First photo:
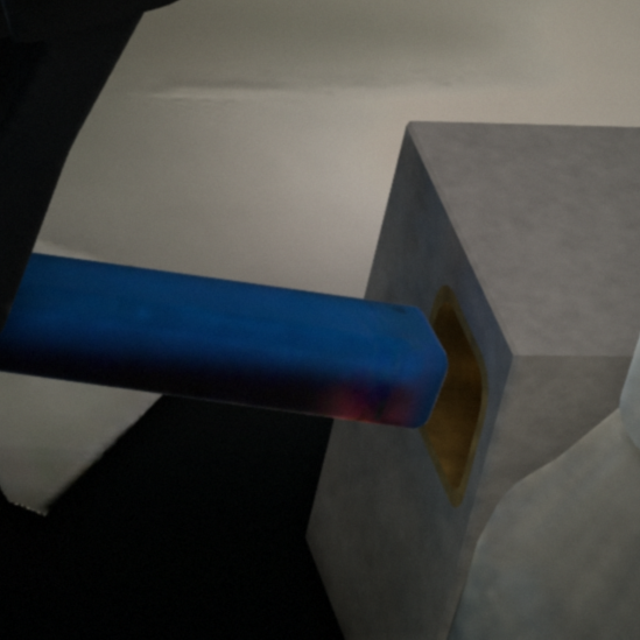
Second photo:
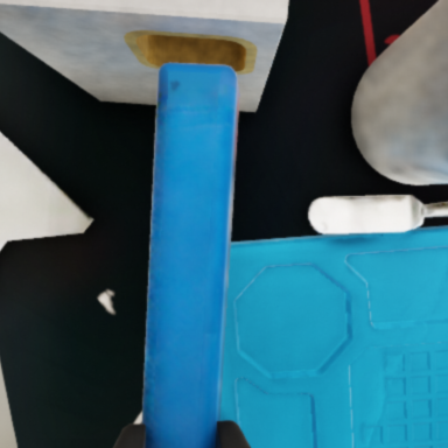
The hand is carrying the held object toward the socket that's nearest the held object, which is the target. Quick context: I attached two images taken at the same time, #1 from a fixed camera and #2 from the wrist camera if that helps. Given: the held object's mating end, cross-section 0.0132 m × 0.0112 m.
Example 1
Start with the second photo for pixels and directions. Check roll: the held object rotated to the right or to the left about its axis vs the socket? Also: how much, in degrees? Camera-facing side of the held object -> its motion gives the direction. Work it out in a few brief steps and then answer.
Across its leading end, its midline runs from [164, 71] to [237, 71]
Matched to the socket, that would run from [163, 70] to [237, 73]
So it's rolled about 6° to the left
=> 6° left
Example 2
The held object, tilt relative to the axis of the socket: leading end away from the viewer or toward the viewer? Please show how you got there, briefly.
Leading end at [200, 71]
50 mm back along its center line: [184, 368]
If it were straight, that would be at [182, 352]
The difference has a component of 20.3 px toward the viewer
At about 2.47 px/mm, that's 20.3 / 2.47 = 8.2 mm
Its back end leans asin(8.2 / 50) = 9° that way, so its leading end points away from the viewer
=> away
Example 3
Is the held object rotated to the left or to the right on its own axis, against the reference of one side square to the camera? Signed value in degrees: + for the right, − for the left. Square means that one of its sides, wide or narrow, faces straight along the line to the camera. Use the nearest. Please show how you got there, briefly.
Across its leading end, its midline runs from [164, 71] to [237, 71]
Square to the camera, that would run from [162, 68] to [237, 75]
So it's rolled about 11° to the left
=> -11
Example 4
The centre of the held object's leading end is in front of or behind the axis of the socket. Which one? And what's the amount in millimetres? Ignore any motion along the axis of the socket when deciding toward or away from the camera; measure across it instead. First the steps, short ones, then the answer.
The second photo: leading end at [200, 71], socket at [193, 55]
The first photo: leading end at [429, 368], socket at [449, 393]
Let g be the gap along the axis, d the offset away from the second photo's camera, and s the offset to the right in the second photo
s ≈ 1.4 mm
In the second photo it looks 2.5 mm out along the axis: 0.95 g + 0.3 d = 2.5
In the first photo it looks -2.8 mm across the axis (down is positive): 0.73 d + 0.68 s = -2.8
Solving: g = 4.3 mm, d = -5.1 mm
=> 5.1 mm in front
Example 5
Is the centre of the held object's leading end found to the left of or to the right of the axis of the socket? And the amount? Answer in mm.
1.4 mm right
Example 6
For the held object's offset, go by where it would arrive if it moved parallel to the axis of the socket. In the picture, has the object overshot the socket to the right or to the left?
It has overshot to the right.
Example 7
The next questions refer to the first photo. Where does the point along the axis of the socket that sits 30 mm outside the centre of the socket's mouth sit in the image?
[207, 391]
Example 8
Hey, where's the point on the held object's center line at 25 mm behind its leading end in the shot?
[235, 342]
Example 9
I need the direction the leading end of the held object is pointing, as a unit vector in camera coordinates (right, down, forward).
[0.90, 0.13, 0.42]
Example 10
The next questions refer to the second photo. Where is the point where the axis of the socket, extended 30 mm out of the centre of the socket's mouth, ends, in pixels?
[183, 218]
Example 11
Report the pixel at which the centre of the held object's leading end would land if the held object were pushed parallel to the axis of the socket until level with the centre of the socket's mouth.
[202, 46]
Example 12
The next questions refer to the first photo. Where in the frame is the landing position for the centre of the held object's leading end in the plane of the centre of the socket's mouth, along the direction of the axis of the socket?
[463, 369]
